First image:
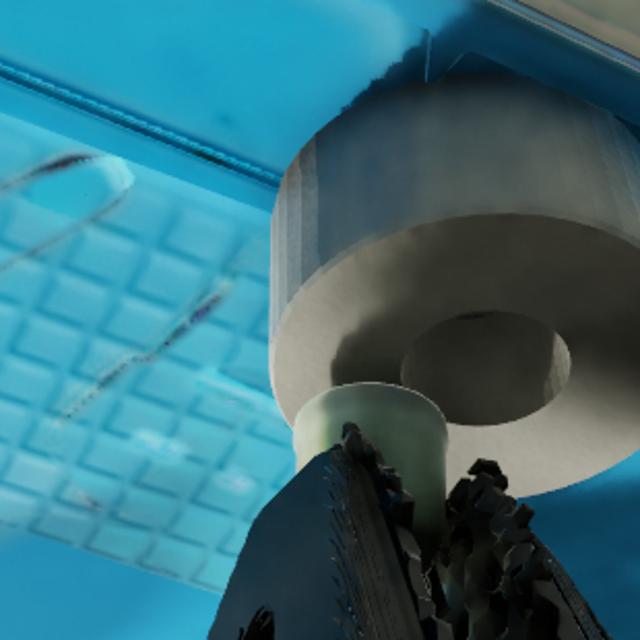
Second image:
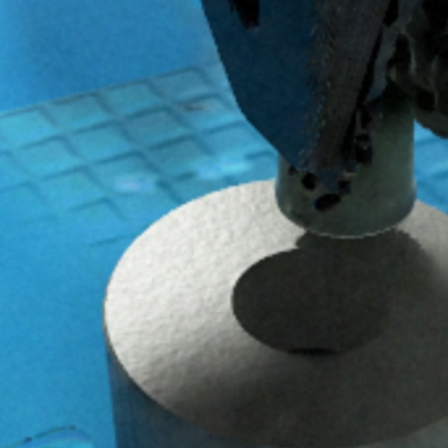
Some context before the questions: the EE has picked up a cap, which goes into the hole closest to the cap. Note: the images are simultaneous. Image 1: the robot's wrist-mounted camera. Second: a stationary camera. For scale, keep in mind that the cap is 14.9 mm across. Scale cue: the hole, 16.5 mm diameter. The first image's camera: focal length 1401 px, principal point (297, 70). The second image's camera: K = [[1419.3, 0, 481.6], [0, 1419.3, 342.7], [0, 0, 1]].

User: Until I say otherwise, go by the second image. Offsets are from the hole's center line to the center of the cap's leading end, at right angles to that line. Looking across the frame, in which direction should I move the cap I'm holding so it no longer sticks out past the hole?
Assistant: To the left.

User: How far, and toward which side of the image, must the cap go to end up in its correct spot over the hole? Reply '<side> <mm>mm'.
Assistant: left 3.0mm

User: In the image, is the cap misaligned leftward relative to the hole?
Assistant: No

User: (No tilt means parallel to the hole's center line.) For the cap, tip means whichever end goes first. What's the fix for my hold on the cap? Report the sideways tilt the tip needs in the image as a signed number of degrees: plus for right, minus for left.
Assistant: -1.7°

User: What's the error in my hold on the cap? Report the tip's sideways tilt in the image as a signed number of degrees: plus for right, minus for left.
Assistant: 1.7°

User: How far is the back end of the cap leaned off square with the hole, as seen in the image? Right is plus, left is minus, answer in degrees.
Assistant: -1.7°

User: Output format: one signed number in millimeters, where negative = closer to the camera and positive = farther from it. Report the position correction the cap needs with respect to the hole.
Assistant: -11.3

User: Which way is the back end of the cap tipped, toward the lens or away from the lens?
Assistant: Away from the lens

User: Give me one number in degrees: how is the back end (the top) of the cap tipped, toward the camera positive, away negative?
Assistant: -3.5°

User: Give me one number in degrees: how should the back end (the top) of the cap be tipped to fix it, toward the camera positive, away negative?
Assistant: +3.5°
